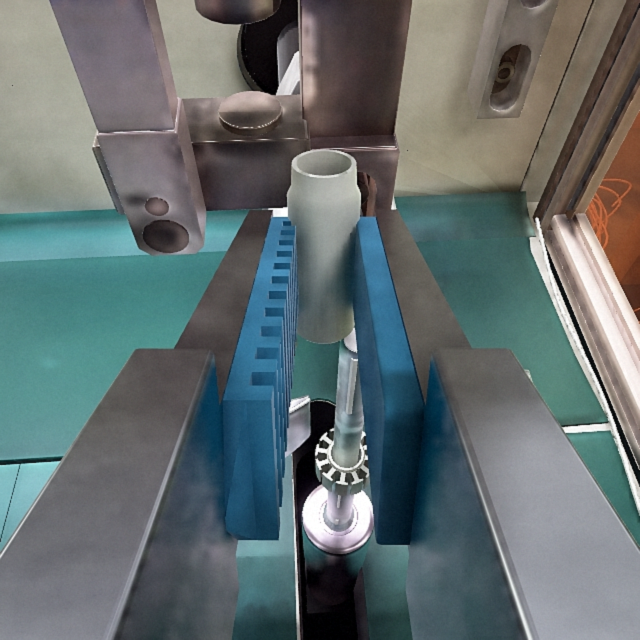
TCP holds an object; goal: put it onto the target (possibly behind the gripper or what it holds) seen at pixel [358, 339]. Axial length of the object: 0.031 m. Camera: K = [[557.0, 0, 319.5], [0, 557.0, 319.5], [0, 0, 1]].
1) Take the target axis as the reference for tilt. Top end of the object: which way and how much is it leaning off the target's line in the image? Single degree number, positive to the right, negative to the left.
-2°
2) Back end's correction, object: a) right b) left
a
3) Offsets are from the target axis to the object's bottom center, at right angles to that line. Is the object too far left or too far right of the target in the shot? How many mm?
Left, 6.8 mm
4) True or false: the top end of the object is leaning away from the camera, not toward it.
True
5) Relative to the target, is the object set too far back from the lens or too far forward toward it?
Too far forward toward the lens, 5.0 mm.
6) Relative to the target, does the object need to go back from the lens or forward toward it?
Back from the lens, 5.0 mm.
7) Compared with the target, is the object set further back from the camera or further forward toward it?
Further forward
